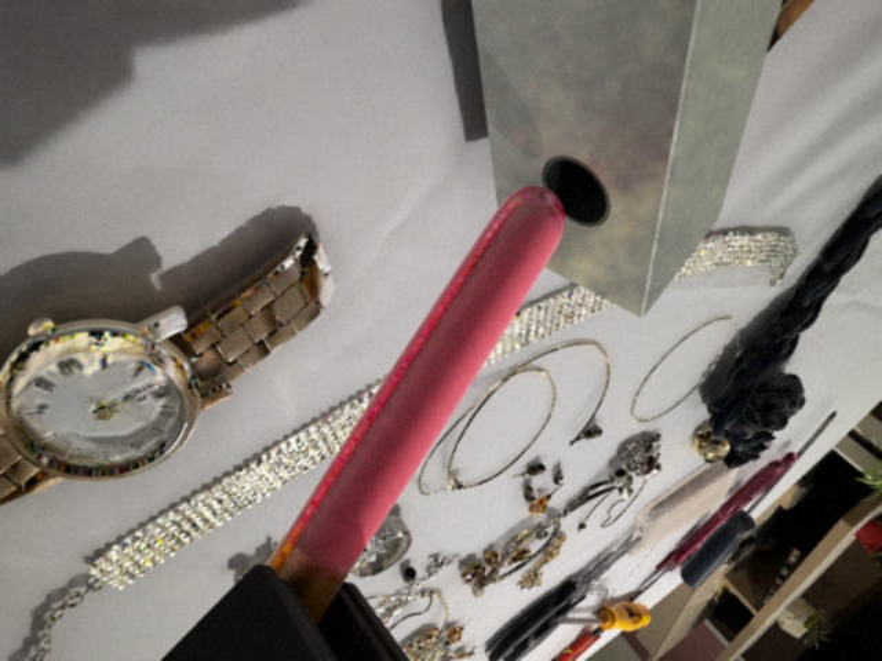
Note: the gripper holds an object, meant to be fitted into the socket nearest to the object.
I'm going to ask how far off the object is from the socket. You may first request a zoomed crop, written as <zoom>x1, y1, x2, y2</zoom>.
<zoom>240, 20, 700, 480</zoom>
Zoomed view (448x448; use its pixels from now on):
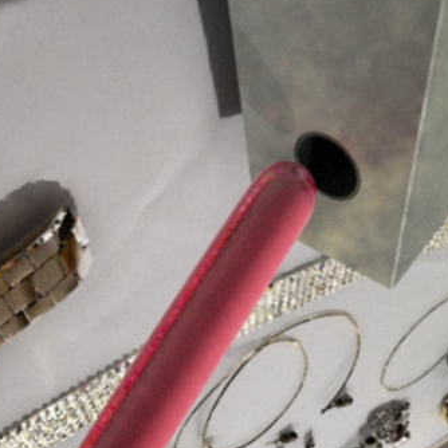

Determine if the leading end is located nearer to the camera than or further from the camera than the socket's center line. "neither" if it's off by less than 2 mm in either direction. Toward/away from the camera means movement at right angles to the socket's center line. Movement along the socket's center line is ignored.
neither

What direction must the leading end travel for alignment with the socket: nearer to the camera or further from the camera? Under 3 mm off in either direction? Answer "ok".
ok

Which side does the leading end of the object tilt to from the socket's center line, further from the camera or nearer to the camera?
Nearer

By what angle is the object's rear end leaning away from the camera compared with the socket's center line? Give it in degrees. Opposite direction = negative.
+7.9

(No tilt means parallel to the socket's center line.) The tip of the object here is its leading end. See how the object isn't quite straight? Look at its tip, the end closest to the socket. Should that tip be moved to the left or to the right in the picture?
Right

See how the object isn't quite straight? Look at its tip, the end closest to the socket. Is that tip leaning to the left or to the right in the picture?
Left
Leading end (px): (301, 169)
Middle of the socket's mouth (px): (326, 167)
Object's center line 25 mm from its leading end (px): (226, 284)
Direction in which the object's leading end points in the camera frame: [0.54, -0.82, 0.19]
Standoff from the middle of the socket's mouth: 4 mm
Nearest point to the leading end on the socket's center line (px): (314, 181)
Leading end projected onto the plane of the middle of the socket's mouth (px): (313, 155)
